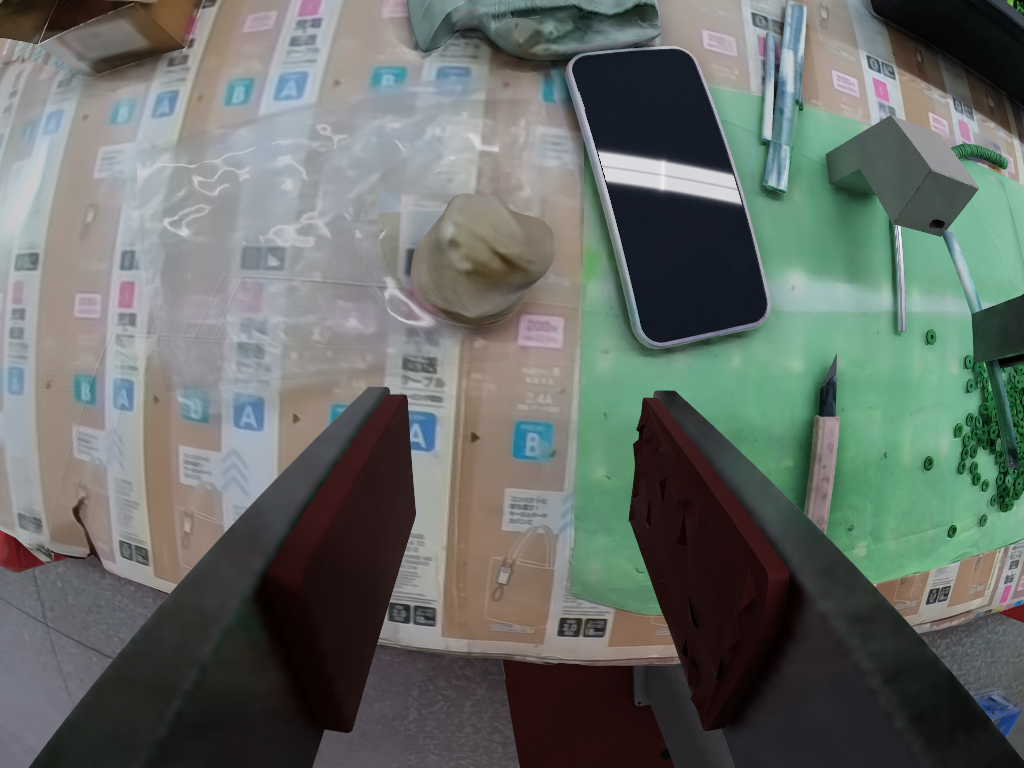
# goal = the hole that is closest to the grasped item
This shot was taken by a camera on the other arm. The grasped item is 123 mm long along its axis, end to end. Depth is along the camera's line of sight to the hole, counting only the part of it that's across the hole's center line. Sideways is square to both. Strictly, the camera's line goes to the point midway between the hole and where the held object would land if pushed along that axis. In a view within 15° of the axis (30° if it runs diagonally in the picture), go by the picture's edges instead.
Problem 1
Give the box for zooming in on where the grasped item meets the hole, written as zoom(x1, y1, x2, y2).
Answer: zoom(890, 190, 990, 290)
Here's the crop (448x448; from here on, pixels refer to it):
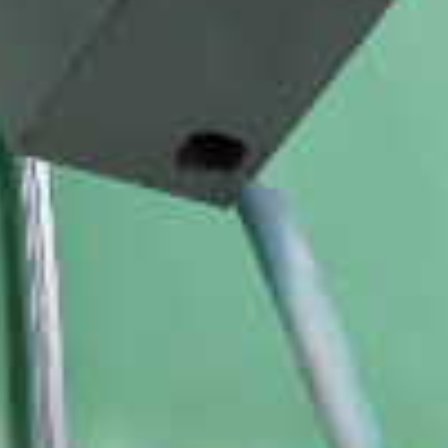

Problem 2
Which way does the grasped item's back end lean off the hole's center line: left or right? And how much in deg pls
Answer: Left, 6°

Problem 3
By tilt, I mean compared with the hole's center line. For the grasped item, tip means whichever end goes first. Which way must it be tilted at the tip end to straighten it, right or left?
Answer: left

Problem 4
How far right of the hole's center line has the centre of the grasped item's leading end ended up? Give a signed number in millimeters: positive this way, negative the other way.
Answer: 2.8

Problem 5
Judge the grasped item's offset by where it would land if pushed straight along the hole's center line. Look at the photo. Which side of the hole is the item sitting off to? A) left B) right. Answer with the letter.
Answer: B

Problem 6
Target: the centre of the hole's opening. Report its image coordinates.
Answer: [210, 155]

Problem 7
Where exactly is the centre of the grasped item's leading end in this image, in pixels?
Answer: [257, 194]

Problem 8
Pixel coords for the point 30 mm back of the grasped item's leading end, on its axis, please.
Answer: [339, 403]

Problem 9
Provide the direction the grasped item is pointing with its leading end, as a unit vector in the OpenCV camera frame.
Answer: [0.14, -0.90, 0.41]

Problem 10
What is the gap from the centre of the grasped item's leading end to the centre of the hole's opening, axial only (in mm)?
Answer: 6.2 mm

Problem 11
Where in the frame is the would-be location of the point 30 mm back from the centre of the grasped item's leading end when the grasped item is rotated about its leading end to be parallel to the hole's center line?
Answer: [368, 400]

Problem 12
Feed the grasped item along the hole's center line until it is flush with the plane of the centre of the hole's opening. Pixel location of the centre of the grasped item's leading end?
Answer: [235, 155]
